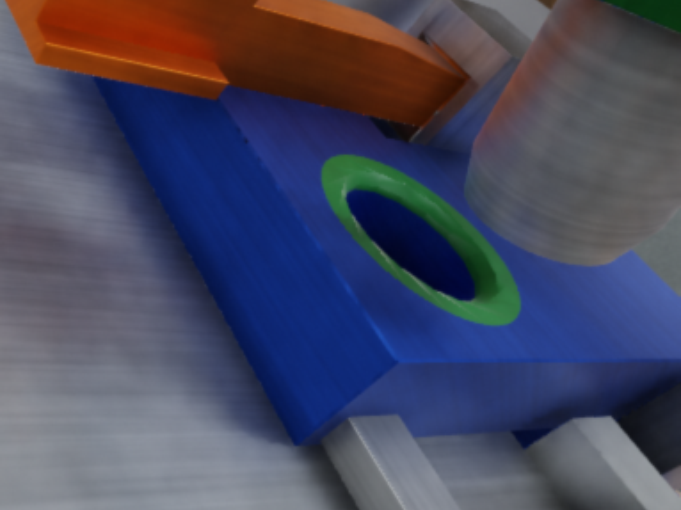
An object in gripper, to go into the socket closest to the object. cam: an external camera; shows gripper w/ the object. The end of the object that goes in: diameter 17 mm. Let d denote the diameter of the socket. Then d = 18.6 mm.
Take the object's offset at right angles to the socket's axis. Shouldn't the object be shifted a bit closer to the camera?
No

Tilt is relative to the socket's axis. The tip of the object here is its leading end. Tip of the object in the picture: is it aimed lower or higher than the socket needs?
lower

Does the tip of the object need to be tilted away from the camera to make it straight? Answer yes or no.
no

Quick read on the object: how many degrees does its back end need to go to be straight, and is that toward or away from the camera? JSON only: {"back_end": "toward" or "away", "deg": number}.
{"back_end": "away", "deg": 10}

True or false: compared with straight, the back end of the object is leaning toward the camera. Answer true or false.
true

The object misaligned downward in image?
Yes

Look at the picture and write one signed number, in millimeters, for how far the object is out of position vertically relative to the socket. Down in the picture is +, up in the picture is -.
+7 mm

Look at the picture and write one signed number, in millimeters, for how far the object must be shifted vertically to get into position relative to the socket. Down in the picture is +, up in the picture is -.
-7 mm
